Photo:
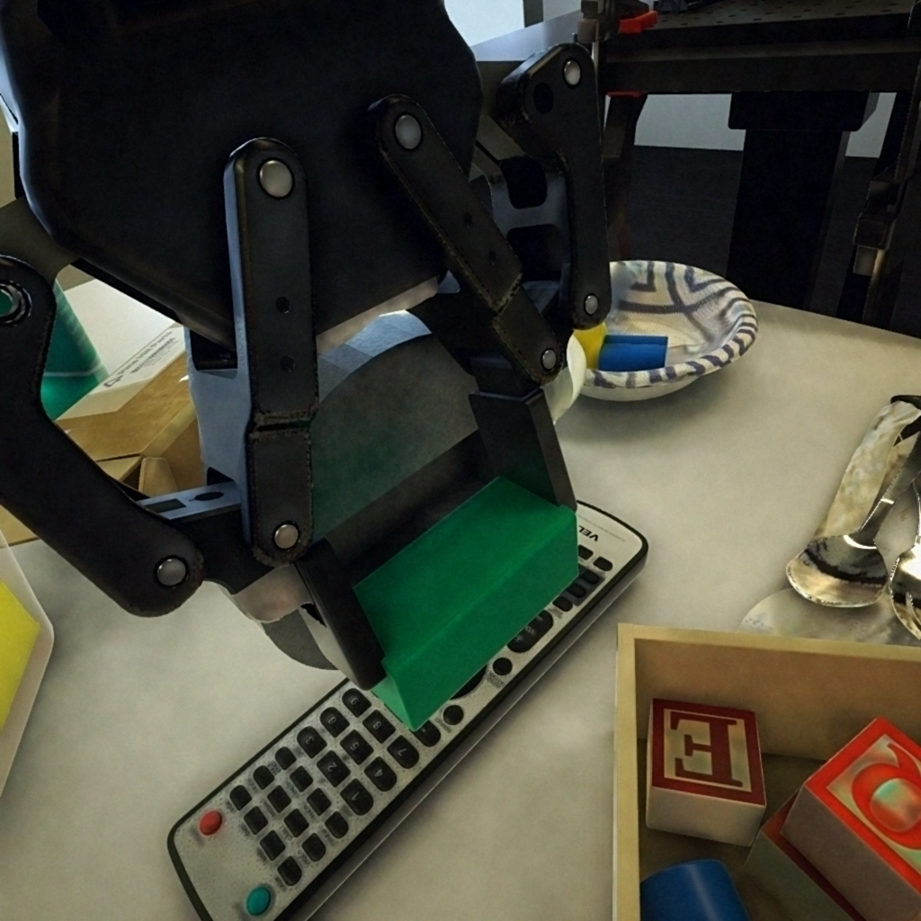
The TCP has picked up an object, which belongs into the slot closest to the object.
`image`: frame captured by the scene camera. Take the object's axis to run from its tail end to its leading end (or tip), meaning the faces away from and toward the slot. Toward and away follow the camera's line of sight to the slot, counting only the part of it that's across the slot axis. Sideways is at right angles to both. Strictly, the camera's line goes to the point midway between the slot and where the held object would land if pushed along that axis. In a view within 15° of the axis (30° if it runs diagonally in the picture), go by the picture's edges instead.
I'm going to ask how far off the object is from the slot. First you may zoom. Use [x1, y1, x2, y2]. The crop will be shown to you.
[80, 290, 530, 740]
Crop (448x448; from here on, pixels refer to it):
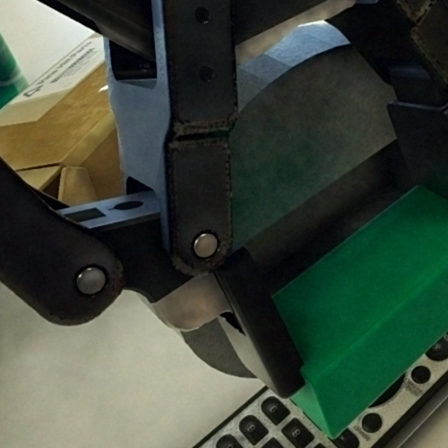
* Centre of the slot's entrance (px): (340, 221)
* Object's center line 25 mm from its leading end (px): (413, 324)
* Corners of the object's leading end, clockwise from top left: (240, 314), (418, 179), (426, 243), (267, 376)
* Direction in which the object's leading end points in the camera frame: [-0.69, -0.38, 0.62]
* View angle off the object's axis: 54°
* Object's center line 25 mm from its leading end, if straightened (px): (413, 325)
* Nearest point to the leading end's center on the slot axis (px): (380, 247)
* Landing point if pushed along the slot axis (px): (307, 245)
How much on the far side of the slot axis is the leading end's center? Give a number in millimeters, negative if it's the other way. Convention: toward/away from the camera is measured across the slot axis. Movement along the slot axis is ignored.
-6
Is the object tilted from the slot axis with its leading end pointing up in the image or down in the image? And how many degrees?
0°
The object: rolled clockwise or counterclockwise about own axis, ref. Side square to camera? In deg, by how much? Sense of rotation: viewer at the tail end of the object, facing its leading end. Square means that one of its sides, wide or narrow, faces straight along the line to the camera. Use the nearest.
Clockwise, 25°
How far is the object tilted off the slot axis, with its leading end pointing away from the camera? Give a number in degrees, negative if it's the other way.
1
